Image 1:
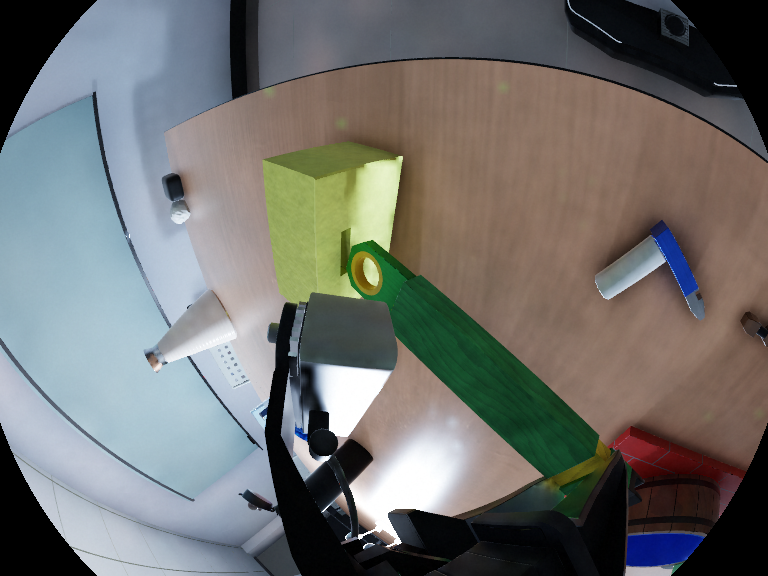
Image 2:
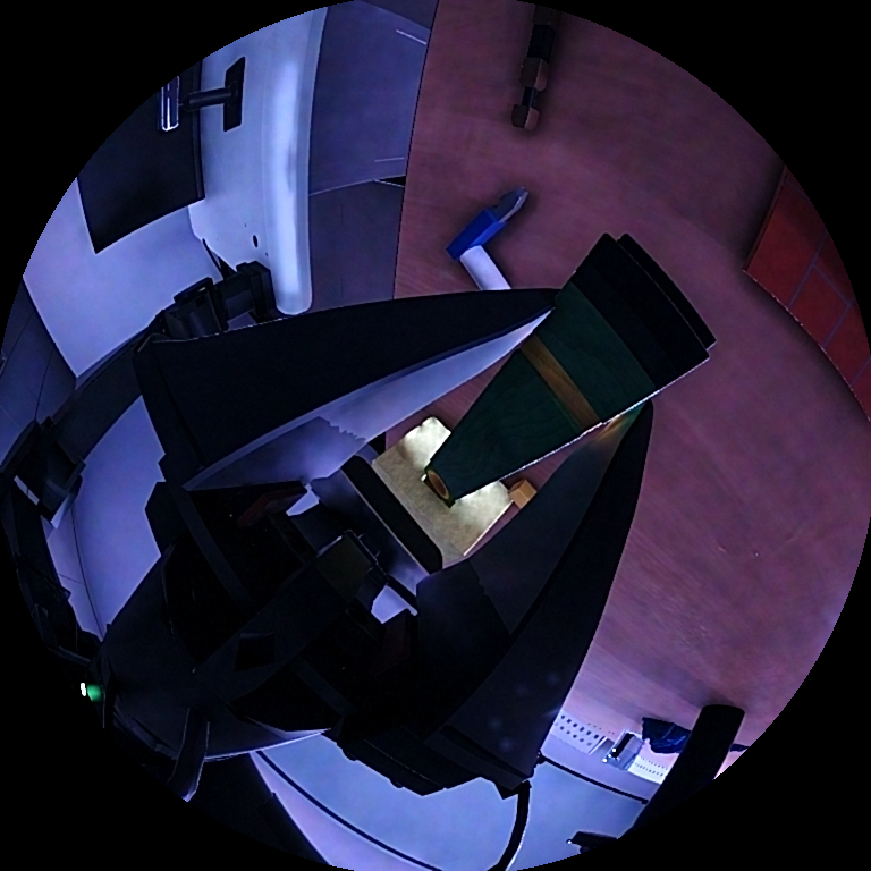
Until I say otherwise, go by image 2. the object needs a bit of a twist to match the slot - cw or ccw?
ccw

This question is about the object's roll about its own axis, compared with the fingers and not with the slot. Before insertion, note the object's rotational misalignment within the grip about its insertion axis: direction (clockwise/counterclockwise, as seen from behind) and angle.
Clockwise, 7.1°

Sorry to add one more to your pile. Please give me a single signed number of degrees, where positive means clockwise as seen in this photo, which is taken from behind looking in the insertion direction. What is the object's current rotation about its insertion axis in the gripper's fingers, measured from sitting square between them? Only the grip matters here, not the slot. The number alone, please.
7.1

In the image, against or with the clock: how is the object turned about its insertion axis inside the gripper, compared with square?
with the clock

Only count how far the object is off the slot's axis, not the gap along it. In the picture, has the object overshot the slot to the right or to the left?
It has overshot to the left.

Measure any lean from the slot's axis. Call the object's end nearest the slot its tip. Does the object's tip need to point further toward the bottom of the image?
Yes

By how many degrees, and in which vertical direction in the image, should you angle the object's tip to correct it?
10.0° down

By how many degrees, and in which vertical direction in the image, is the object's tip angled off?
10.0° up
